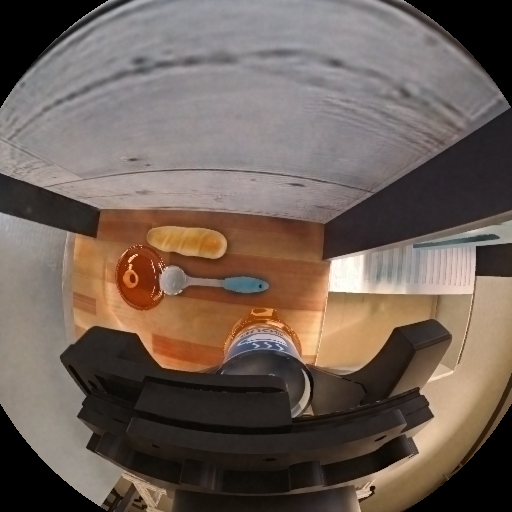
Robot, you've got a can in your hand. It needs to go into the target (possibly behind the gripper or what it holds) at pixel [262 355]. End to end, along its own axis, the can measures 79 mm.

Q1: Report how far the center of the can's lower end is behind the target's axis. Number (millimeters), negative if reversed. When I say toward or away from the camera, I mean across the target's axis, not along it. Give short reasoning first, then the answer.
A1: Leading end at (262, 353), target at (262, 355)
Gap along the axis ≈ 8.3 mm
Pushed straight in, it lands at (262, 350)
Its miss has a component of 5.1 px toward the viewer
Scale that way ≈ 0.83 px/mm
Offset = 5.1 / 0.83 = 6.1 mm
Answer: -6.1
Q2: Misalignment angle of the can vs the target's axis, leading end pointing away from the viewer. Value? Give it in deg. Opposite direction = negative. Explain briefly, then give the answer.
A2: If it were straight, the can would be seen about 26° from end-on
It's seen about 21° from end-on
Its back end leans 26 - 21 = 5° toward the viewer, so its leading end points away from the viewer
Answer: 5
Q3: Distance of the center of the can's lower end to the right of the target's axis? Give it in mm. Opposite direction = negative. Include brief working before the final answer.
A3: Leading end at (262, 353), target at (262, 355)
Gap along the axis ≈ 8.3 mm
Pushed straight in, it lands at (262, 350)
Its miss has a component of 0.2 px to the right
Scale that way ≈ 0.95 px/mm
Offset = 0.2 / 0.95 = 0.2 mm
Answer: 0.2
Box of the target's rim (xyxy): [224, 319, 299, 385]
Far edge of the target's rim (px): (262, 385)
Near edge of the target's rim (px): (261, 319)
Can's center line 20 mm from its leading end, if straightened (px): (262, 362)
